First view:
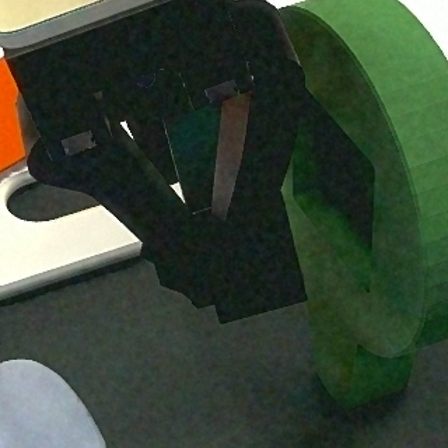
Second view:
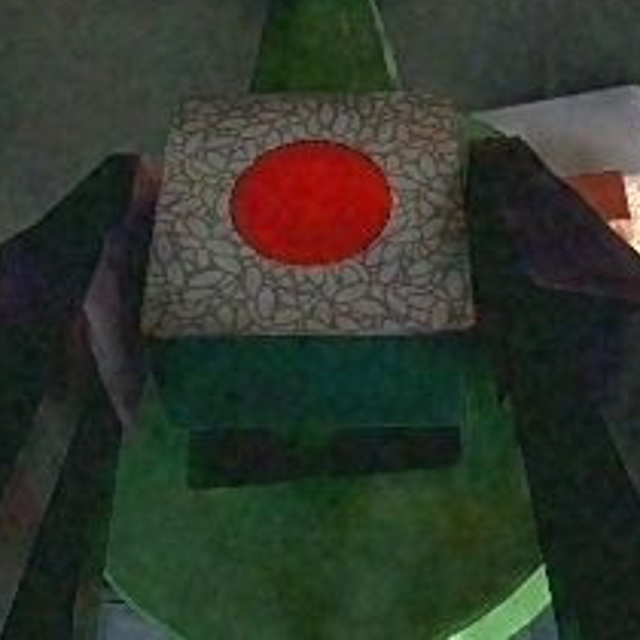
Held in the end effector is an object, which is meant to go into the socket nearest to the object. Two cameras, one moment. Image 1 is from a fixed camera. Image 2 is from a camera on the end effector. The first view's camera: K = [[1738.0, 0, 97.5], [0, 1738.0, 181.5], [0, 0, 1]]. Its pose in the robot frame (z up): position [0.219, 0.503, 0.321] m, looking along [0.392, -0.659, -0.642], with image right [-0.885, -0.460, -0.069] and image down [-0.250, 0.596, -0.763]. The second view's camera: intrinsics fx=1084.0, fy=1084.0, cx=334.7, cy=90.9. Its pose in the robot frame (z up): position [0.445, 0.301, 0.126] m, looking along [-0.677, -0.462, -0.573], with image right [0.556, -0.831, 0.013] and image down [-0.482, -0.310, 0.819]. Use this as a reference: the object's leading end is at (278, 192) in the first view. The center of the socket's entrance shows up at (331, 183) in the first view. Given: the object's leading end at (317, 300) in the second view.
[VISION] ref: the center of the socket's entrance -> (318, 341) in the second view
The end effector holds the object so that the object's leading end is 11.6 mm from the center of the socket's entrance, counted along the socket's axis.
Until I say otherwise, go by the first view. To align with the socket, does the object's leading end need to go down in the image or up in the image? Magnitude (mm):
down, 1.8 mm
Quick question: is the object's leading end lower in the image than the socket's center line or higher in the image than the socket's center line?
higher
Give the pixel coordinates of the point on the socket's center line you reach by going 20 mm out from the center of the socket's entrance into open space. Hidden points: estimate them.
(250, 210)
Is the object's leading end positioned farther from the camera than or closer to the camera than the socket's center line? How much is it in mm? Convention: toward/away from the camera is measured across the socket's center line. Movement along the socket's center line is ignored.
farther, 2.8 mm
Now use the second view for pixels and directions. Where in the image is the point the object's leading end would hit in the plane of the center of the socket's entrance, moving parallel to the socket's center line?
(341, 333)
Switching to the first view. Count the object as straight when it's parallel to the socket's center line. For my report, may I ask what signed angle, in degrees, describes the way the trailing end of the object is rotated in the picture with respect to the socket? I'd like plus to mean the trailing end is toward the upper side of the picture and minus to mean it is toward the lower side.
+3°
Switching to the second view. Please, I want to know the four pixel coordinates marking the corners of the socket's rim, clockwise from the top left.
(200, 240), (440, 203), (462, 464), (185, 491)
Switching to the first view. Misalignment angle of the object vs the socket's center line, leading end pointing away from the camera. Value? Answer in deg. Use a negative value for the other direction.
-18
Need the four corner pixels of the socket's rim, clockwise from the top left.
(293, 73), (375, 166), (369, 295), (292, 198)
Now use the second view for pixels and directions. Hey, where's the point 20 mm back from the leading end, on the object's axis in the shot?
(310, 202)
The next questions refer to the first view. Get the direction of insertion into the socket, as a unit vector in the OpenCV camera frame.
[0.92, -0.29, 0.25]
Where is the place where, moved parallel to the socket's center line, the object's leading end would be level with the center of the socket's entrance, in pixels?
(324, 177)
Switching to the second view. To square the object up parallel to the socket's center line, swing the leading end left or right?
right
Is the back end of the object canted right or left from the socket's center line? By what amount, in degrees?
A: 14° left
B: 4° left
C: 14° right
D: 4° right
C
